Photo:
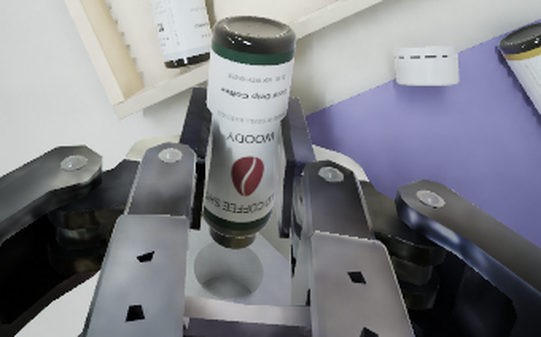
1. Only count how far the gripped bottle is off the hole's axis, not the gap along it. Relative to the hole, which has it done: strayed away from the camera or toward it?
toward
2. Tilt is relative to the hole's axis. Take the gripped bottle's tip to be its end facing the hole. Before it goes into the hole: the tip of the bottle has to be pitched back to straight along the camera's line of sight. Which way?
Toward the lens
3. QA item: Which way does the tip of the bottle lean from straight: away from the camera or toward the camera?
The tip leans 2° away from the camera.
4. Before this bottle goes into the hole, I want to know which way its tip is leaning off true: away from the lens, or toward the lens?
Away from the lens
